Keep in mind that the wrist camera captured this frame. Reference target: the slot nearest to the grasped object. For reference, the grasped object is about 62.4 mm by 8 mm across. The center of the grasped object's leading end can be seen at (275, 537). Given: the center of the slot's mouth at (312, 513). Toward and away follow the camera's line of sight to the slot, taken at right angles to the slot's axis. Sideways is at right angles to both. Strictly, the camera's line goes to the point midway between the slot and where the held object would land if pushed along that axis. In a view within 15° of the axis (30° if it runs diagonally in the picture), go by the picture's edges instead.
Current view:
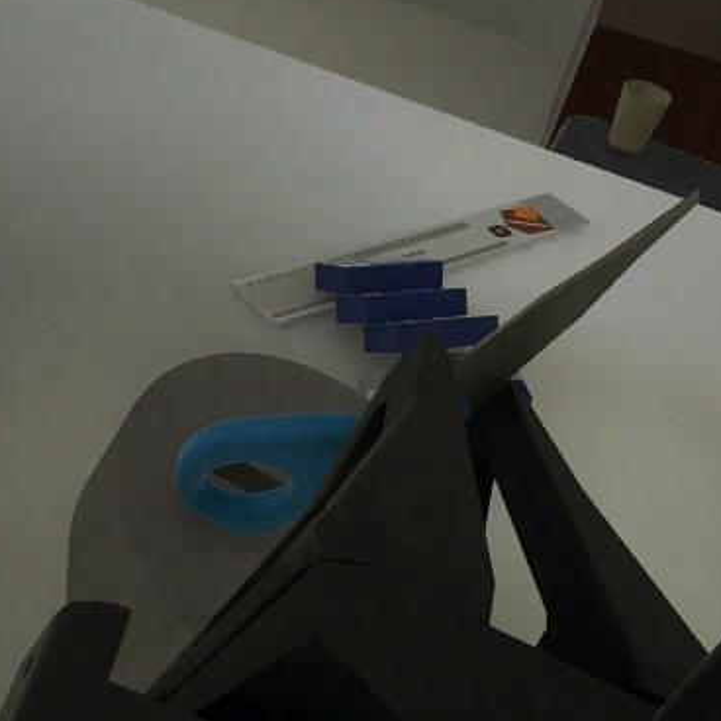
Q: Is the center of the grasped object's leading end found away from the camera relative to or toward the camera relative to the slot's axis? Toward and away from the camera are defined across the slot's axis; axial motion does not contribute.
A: Toward

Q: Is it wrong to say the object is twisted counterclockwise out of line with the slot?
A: No

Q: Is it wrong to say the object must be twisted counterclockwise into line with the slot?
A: Yes

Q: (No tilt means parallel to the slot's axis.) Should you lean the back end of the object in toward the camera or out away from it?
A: away

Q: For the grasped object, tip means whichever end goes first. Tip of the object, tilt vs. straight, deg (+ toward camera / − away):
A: -11°

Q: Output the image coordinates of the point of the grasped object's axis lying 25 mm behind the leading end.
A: (322, 499)

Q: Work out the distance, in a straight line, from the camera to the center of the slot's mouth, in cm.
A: 26.2 cm

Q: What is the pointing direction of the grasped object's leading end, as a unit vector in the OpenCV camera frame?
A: [-0.45, 0.35, 0.82]

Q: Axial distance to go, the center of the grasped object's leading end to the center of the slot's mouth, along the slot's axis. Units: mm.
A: 11.8 mm

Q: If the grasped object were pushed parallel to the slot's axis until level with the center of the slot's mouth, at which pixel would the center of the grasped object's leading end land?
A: (253, 561)

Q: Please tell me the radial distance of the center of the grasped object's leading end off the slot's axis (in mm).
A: 26.6
